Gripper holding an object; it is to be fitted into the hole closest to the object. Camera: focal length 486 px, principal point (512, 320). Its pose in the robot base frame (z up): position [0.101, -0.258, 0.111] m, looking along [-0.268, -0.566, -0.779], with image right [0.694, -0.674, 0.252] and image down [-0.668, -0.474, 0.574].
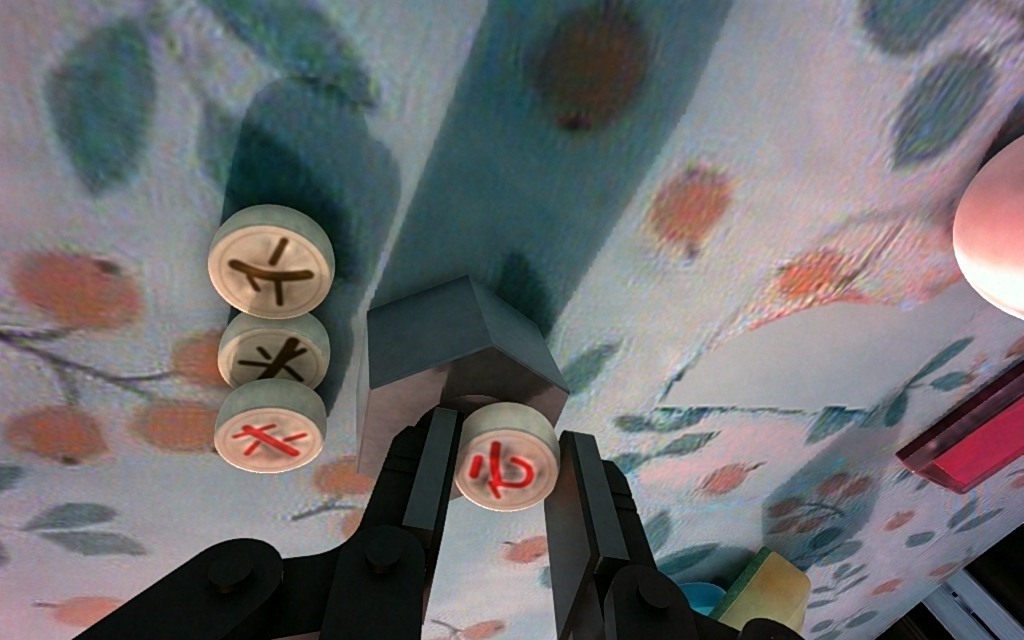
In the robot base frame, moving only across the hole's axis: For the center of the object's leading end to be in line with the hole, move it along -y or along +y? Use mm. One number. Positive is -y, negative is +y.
-6.9
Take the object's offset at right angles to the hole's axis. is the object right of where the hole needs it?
yes
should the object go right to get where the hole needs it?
no
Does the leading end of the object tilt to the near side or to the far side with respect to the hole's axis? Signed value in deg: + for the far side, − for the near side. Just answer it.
15
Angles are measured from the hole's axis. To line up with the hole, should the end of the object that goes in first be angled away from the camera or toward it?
toward
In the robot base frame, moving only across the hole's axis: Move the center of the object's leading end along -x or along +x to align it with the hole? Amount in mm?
-x, 6.3 mm
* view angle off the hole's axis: 50°
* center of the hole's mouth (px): (465, 433)
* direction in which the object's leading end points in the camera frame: [0.00, -0.40, 0.92]
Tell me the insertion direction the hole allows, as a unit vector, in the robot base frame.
[0.00, 0.00, -1.00]
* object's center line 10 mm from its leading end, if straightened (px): (517, 477)
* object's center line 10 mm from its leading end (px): (506, 471)
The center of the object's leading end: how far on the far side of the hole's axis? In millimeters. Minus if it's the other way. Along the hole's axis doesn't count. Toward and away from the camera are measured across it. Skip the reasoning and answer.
1.9
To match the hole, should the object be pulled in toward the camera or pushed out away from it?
Pulled in
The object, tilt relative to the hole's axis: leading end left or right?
right
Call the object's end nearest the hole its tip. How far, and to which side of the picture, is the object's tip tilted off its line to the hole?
12° to the right
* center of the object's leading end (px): (506, 443)
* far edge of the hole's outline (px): (474, 465)
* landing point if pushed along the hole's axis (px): (501, 428)
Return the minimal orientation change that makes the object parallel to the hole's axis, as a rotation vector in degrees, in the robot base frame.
[19, 1, 0]
